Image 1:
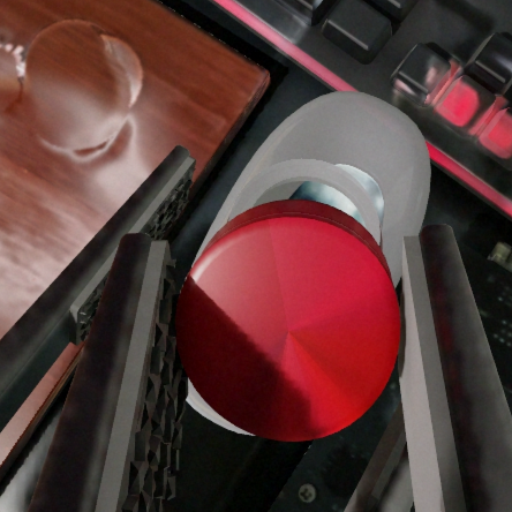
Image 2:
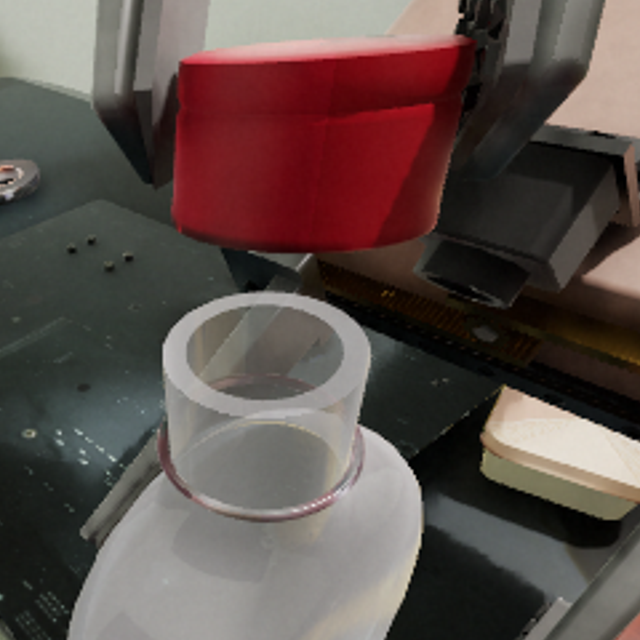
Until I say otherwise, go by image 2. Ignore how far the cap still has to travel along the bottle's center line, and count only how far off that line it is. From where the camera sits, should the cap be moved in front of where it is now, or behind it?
in front

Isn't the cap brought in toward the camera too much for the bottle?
No

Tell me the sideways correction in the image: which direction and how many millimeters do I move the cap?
Left, 2.6 mm

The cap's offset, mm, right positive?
2.6 mm

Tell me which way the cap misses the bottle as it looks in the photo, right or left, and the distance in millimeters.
Right, 2.6 millimeters

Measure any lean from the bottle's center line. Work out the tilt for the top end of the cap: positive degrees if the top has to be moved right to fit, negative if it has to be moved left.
-3°

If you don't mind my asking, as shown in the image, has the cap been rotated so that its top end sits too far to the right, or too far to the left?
Its top end sits 3° too far to the right.

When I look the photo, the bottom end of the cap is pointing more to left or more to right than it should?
left

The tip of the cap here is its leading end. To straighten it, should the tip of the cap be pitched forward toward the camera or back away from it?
The tip should be pitched back away from the camera.

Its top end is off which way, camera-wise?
Away from the camera.
